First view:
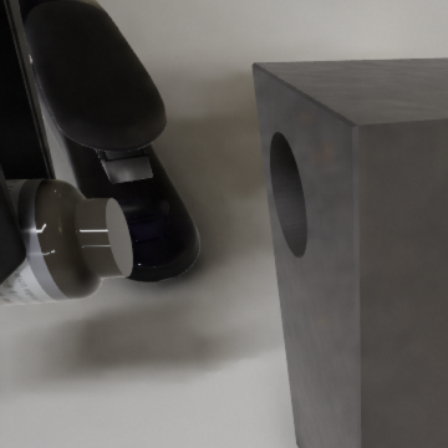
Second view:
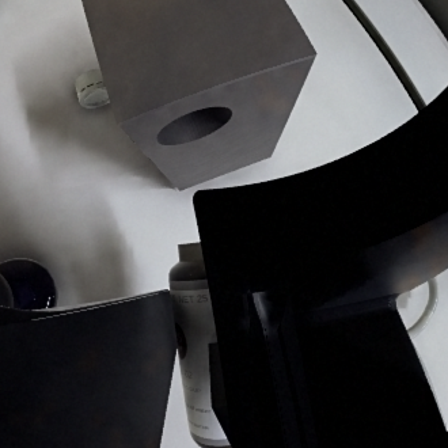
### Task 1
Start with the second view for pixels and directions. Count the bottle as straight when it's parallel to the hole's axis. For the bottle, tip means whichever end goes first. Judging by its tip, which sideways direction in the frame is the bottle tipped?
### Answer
Right

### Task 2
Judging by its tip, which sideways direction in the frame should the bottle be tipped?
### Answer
Left

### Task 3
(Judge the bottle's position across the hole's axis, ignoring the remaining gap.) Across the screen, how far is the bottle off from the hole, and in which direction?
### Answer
10.3 mm to the left

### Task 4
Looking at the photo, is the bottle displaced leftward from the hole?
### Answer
Yes

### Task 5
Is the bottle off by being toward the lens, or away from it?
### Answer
Away from the lens, 8.2 mm.

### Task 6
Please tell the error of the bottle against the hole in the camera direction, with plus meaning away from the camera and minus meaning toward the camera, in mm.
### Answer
+8.2 mm
